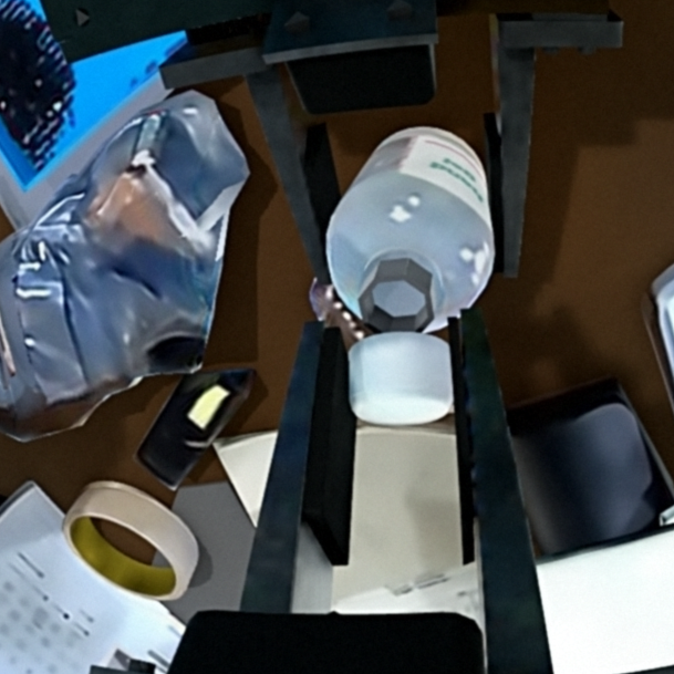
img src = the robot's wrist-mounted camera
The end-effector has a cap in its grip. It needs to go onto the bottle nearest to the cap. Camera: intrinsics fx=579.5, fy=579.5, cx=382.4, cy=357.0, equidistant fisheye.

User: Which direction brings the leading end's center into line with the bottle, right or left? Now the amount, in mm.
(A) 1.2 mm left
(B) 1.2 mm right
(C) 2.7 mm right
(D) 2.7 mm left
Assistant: D

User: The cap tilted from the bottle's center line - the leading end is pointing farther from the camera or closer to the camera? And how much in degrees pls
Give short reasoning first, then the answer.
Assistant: If it were straight, the cap would be seen about 33° from end-on
It's seen about 66° from end-on
Its back end leans 66 - 33 = 33° farther from the camera, so its leading end points closer to the camera
=> 33° closer

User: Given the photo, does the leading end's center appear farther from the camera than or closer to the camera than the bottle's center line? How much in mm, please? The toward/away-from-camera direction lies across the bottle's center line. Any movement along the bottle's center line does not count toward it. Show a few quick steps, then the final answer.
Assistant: Leading end at (400, 354), bottle at (396, 309)
Gap along the axis ≈ 6.9 mm
Pushed straight on, it lands at (403, 338)
Its miss has a component of 26.6 px farther from the camera
Scale that way ≈ 3.92 px/mm
Offset = 26.6 / 3.92 = 6.8 mm
=> 6.8 mm farther
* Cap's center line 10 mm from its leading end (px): (401, 398)
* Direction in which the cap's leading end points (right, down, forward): [-0.01, -0.92, 0.40]
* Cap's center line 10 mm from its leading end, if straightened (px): (395, 381)
